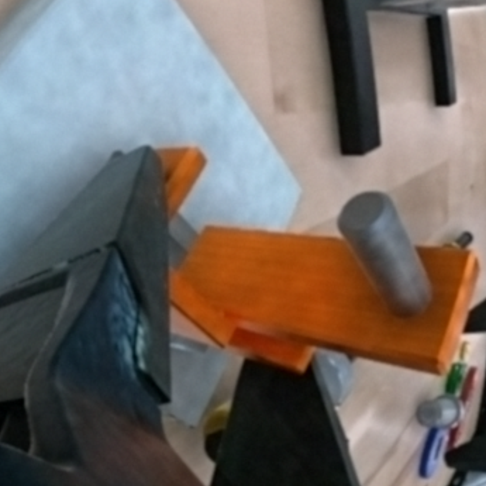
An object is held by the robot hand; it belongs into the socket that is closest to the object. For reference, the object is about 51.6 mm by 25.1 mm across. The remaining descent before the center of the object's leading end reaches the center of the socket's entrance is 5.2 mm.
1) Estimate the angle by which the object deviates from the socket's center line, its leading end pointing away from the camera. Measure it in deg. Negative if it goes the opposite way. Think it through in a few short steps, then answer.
Leading end at [177, 268]
50 mm back along its center line: [391, 308]
If it were straight, that would be at [401, 308]
The difference has a component of 8.2 px nearer to the camera
At about 1.87 px/mm, that's 8.2 / 1.87 = 4.4 mm
Its rear end leans asin(4.4 / 50) = 5° that way, so its leading end points further from the camera
=> 5

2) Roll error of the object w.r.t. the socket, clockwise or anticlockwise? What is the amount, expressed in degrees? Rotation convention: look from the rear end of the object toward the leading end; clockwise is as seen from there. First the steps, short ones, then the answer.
Across its leading end, its midline runs from [148, 317] to [204, 222]
Matched to the socket, that would run from [150, 318] to [203, 221]
So it's rolled about 2° clockwise
=> 2° clockwise

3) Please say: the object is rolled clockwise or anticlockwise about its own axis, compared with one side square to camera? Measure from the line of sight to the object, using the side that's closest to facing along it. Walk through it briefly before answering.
Across its leading end, its midline runs from [148, 317] to [204, 222]
Square to the camera, that would run from [166, 325] to [189, 212]
So it's rolled about 25° clockwise
=> Clockwise
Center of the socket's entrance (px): [160, 274]
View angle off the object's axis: 43°
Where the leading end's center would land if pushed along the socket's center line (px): [160, 265]
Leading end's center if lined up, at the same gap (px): [177, 277]
